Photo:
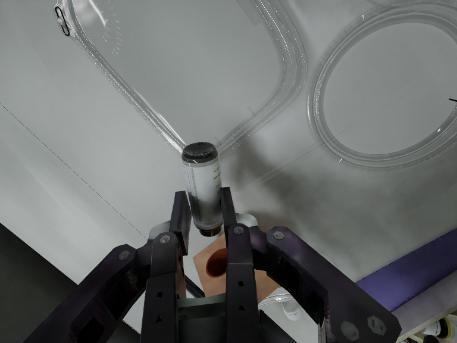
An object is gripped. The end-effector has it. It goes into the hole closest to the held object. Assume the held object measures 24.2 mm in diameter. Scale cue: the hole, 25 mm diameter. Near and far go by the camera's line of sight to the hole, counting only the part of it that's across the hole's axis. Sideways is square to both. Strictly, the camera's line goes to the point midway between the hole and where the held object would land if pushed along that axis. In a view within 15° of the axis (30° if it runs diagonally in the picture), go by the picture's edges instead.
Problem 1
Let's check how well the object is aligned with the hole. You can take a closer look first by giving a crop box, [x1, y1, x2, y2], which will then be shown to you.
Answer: [80, 133, 290, 343]
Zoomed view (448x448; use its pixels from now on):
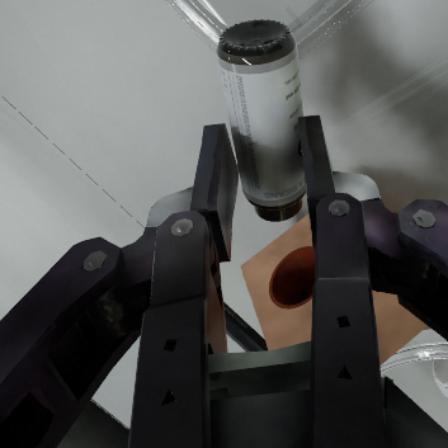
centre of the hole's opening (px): [298, 276]
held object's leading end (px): [278, 202]
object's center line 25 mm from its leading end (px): [271, 151]
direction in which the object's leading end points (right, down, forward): [0.06, 0.85, 0.53]
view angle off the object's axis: 45°
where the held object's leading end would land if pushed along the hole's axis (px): [325, 261]

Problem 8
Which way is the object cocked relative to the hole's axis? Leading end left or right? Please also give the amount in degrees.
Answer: left, 21°

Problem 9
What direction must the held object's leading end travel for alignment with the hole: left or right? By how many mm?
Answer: left, 12.0 mm

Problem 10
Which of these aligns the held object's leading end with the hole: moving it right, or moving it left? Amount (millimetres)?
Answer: left, 12.0 mm

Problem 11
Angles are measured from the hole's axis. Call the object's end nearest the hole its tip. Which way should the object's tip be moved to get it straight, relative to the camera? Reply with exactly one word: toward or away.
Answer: toward

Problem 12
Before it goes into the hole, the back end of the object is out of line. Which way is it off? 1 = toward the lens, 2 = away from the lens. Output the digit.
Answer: 1
